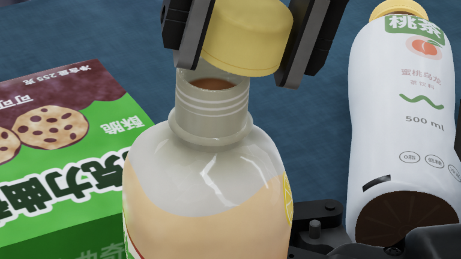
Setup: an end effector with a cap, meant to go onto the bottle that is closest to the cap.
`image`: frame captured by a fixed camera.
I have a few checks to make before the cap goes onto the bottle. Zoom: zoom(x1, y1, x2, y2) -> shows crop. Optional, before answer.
zoom(140, 0, 350, 210)
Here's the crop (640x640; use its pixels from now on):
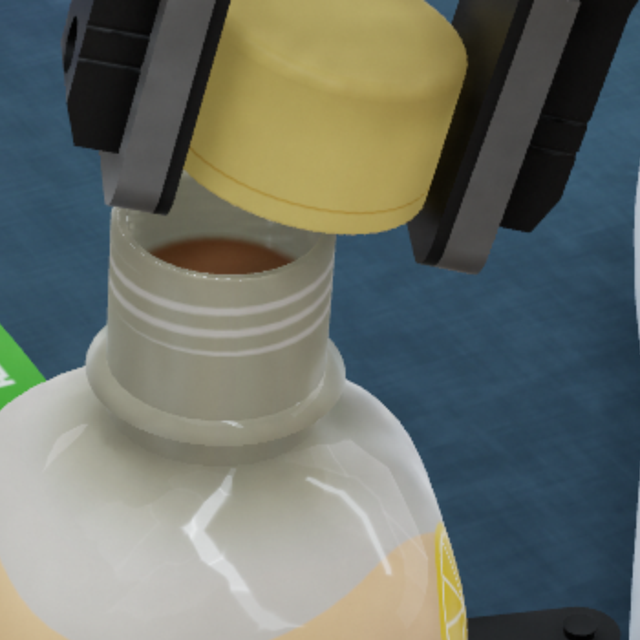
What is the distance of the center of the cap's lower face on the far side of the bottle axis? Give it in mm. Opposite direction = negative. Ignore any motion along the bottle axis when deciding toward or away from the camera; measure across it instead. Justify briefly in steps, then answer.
Leading end at [294, 161], bottle at [224, 218]
Gap along the axis ≈ 8.5 mm
Pushed straight on, it lands at [290, 225]
Its miss has a component of 3.1 px closer to the camera
Scale that way ≈ 4.74 px/mm
Offset = 3.1 / 4.74 = 0.7 mm
Answer: -0.7
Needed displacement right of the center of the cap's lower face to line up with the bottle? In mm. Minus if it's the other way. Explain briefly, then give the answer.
Leading end at [294, 161], bottle at [224, 218]
Gap along the axis ≈ 8.5 mm
Pushed straight on, it lands at [290, 225]
Its miss has a component of 67.2 px right
Scale that way ≈ 8.77 px/mm
Offset = 67.2 / 8.77 = 7.7 mm
Answer: -7.7
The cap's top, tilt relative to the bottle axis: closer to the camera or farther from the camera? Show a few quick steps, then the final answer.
If it were straight, the cap would be seen about 58° from end-on
It's seen about 62° from end-on
Its top leans 62 - 58 = 4° farther from the camera, so its leading end points closer to the camera
Answer: farther
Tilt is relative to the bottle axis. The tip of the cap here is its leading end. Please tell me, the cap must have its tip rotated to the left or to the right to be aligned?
To the right.
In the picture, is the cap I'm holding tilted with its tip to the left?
Yes
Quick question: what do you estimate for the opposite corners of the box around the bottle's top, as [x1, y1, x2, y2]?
[110, 158, 335, 281]
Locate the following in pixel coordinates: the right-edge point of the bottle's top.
[337, 224]
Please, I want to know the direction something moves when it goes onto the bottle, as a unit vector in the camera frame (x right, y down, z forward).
[-0.05, 0.82, 0.57]
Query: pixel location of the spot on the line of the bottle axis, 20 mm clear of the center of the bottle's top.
[231, 66]
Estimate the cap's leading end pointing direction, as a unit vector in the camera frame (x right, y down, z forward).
[-0.26, 0.82, 0.51]
